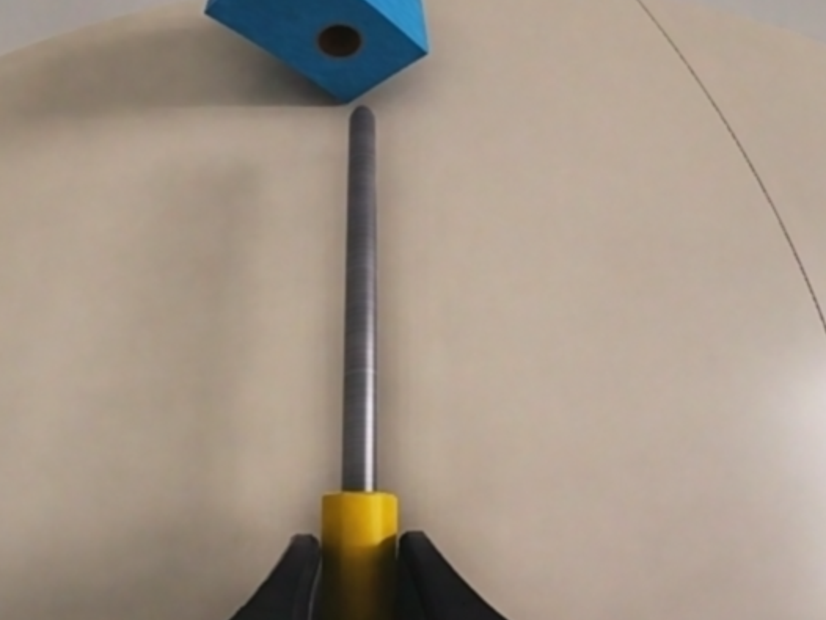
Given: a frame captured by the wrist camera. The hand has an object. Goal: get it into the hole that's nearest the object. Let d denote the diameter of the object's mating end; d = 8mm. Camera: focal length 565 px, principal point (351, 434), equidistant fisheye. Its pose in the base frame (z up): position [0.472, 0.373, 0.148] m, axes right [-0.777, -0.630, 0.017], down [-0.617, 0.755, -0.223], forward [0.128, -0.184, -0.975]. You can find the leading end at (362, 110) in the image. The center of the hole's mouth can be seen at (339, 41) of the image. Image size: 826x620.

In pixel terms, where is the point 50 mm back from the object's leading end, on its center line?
(361, 244)
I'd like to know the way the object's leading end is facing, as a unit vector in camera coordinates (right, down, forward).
[0.01, -0.97, 0.23]
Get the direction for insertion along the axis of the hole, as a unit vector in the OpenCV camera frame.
[0.00, -0.97, 0.22]
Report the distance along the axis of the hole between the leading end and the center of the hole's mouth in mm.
27.2 mm
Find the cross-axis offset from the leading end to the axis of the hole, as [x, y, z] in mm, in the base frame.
[5.7, 4.6, 6.7]
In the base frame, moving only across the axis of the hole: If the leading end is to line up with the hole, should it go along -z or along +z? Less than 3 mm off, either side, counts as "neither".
+z
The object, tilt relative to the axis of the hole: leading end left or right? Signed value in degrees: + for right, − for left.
1
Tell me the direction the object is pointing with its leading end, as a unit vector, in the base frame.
[0.62, -0.79, -0.01]
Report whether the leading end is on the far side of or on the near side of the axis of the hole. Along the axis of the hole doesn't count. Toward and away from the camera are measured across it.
far side
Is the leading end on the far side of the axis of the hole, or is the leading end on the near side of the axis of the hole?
far side
